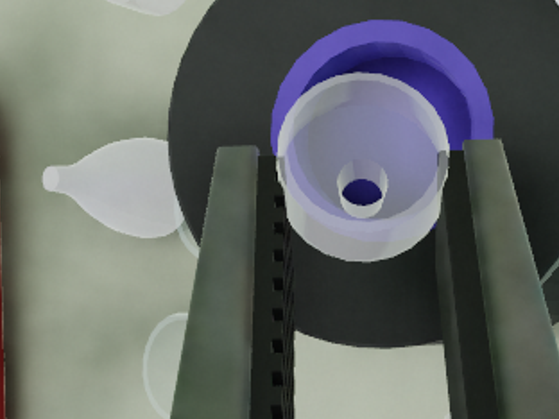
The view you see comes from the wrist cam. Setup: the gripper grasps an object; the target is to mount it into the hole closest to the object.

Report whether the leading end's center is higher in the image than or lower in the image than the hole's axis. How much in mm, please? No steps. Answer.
10.8 mm lower
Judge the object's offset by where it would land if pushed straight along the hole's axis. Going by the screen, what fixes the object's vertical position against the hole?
Bring it higher
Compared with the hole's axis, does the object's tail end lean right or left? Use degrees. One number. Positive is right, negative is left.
9
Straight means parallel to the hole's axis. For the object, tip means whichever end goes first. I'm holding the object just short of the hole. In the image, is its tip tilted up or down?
Down
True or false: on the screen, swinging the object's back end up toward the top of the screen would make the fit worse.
True
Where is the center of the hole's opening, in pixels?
[381, 130]
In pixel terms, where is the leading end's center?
[361, 198]
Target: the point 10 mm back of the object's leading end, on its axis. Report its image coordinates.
[363, 171]
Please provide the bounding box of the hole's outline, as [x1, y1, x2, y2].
[292, 41, 471, 219]
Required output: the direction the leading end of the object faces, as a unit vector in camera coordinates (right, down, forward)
[-0.13, 0.29, 0.95]
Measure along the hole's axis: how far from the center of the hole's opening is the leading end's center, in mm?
Hard to tell when looking along the axis: probably 1 to 20 mm. A look from the side would settle it.
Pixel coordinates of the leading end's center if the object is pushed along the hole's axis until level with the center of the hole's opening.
[379, 209]
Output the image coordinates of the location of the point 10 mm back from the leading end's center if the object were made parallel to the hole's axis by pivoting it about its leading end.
[348, 190]
